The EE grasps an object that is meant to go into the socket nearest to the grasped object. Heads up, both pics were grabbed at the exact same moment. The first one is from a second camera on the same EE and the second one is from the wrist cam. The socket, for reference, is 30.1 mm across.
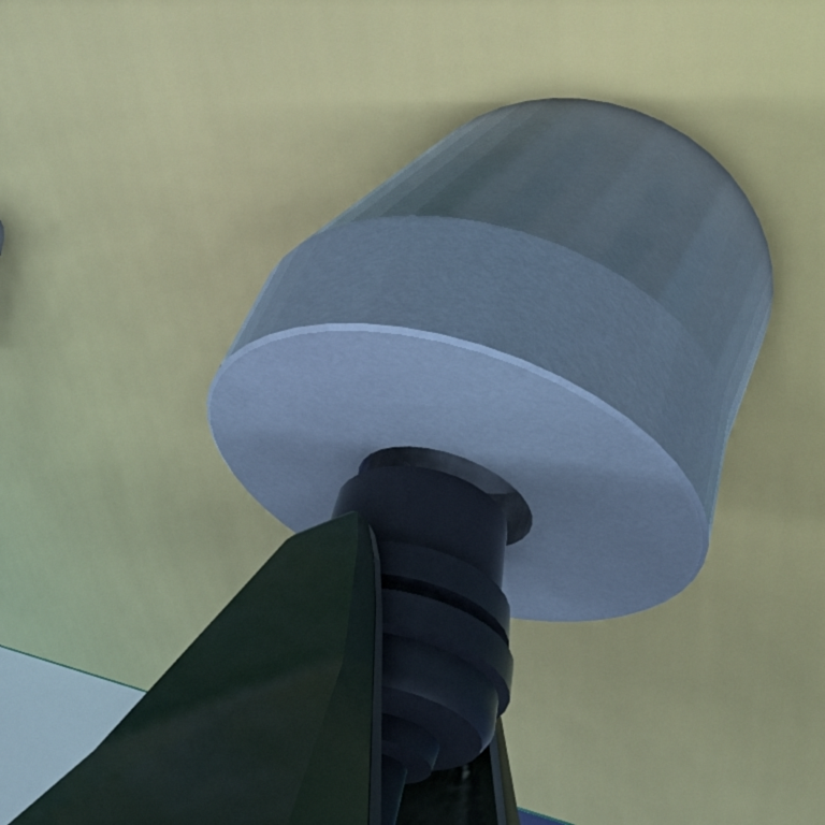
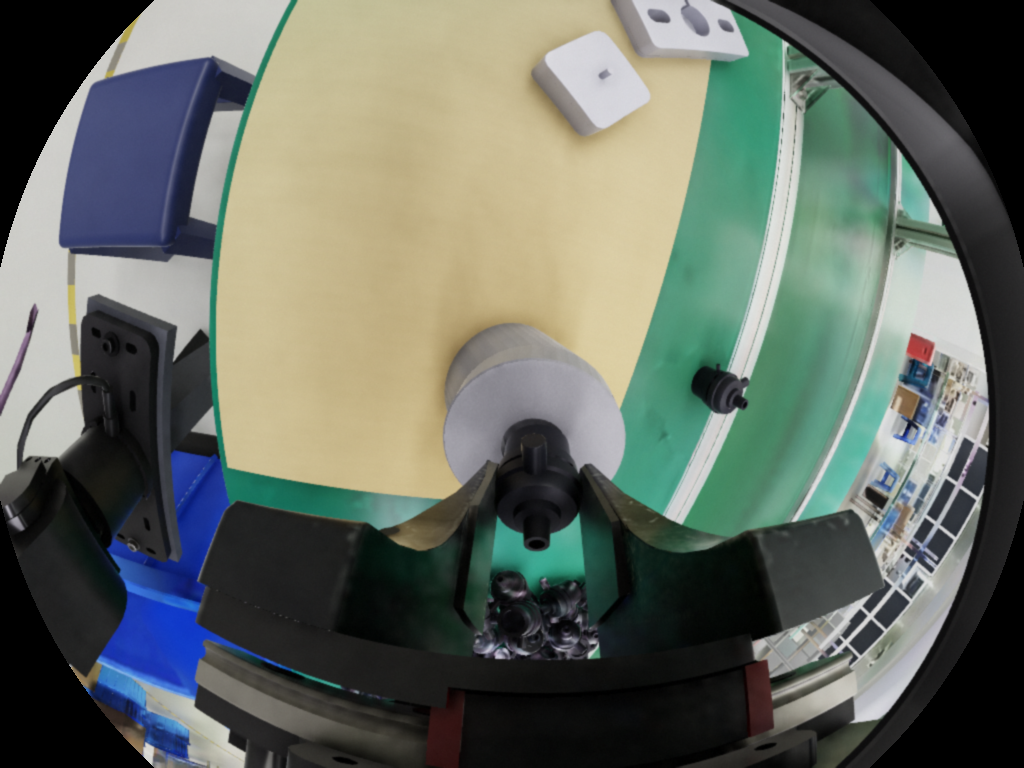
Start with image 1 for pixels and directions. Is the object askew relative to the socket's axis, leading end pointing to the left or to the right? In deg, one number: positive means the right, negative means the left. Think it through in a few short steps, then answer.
Leading end at [420, 519]
30 mm back along its center line: [386, 690]
If it were straight, that would be at [358, 691]
The difference has a component of 25.6 px to the right
At about 6.87 px/mm, that's 25.6 / 6.87 = 3.7 mm
Its rear end leans asin(3.7 / 30) = 7° that way, so its leading end points to the left
So: -7

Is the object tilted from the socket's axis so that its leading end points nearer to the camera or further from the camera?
further
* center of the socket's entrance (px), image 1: [443, 500]
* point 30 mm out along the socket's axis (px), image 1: [385, 667]
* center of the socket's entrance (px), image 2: [533, 448]
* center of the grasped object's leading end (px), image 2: [537, 449]
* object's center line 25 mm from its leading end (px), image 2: [537, 491]
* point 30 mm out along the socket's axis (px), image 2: [532, 487]
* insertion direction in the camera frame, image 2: [0.07, -0.35, 0.93]
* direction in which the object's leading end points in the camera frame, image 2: [0.06, -0.50, 0.86]
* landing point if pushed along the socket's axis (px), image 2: [537, 444]
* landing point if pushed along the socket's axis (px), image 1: [429, 494]

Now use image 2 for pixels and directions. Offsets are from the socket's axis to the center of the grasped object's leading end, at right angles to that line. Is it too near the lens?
Yes

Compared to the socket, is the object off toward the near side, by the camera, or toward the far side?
Toward the near side, 1.9 mm.
